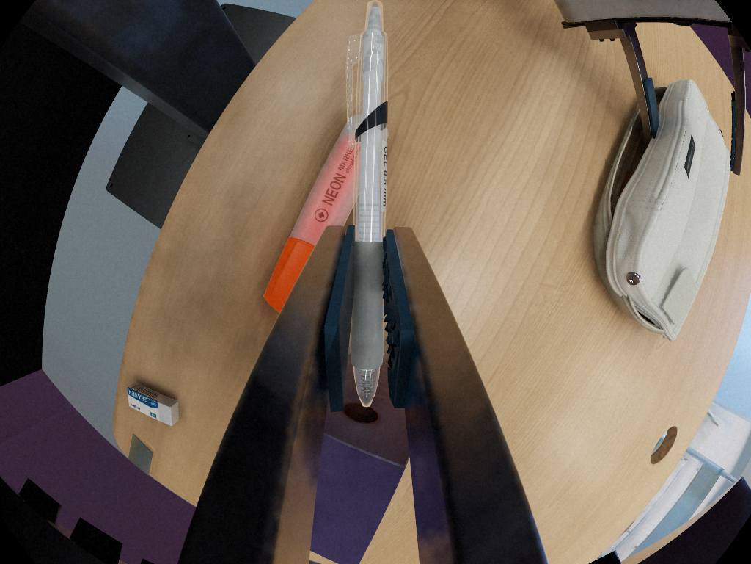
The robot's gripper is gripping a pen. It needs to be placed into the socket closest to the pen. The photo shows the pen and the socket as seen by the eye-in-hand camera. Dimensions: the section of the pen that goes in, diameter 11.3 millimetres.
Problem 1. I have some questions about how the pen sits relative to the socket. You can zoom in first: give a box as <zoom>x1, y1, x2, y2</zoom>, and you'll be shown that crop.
<zoom>280, 300, 420, 440</zoom>
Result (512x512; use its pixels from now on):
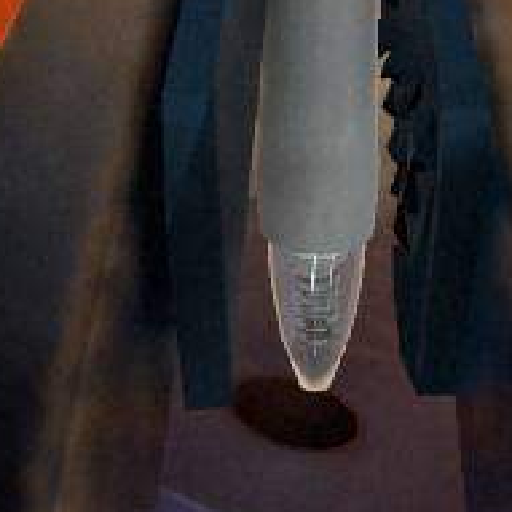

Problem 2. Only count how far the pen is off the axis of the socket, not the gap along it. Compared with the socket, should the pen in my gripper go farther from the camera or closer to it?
It should go closer to the camera.

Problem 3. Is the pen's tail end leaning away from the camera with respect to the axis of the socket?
no

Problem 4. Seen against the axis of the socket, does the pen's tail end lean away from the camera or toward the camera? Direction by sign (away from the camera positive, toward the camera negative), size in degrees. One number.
-8

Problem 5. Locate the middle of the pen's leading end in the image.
[315, 382]

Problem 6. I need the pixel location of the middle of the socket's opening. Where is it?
[294, 412]

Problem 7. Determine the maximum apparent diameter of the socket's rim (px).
132

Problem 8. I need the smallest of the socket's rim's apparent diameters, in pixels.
63

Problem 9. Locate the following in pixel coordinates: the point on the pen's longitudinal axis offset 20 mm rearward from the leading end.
[316, 206]

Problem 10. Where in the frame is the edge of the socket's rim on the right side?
[358, 430]

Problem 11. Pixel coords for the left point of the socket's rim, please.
[230, 392]

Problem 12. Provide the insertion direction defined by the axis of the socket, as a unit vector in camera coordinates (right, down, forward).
[-0.26, 0.96, 0.09]

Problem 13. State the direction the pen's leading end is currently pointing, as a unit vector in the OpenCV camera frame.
[-0.02, 0.98, 0.20]

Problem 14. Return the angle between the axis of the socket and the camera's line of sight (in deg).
61

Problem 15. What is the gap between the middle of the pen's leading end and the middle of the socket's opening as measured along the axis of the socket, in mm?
1.8

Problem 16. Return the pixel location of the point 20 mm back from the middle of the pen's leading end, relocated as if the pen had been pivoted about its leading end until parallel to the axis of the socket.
[368, 204]

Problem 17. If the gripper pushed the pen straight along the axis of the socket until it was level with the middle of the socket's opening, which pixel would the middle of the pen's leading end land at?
[310, 397]

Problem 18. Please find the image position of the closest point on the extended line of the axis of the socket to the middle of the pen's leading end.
[298, 397]
